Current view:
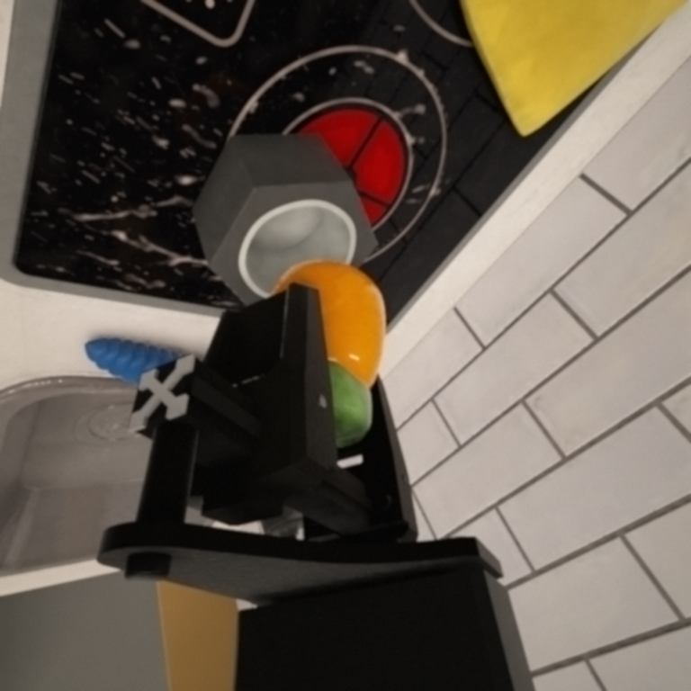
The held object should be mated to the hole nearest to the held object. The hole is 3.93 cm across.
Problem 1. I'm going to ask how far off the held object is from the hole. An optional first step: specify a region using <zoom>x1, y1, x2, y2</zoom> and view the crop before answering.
<zoom>180, 140, 440, 400</zoom>
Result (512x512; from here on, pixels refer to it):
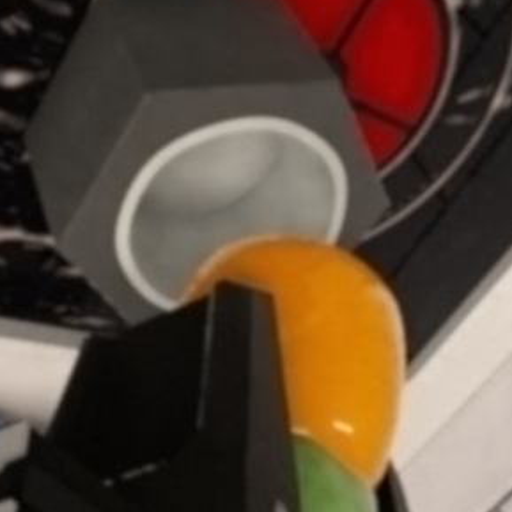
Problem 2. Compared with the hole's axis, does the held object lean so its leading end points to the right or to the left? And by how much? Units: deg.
right, 28 degrees
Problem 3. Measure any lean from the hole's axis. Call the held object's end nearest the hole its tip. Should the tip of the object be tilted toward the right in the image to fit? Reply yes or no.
no
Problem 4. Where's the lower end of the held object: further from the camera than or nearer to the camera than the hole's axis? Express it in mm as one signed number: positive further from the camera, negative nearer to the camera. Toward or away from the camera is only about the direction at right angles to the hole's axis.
-2.1
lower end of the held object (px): [294, 293]
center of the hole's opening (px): [235, 226]
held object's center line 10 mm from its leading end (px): [286, 342]
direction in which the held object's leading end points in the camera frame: [0.11, -0.85, 0.52]
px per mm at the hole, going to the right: 5.6
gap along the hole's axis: 22.3 mm
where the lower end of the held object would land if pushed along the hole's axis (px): [250, 208]
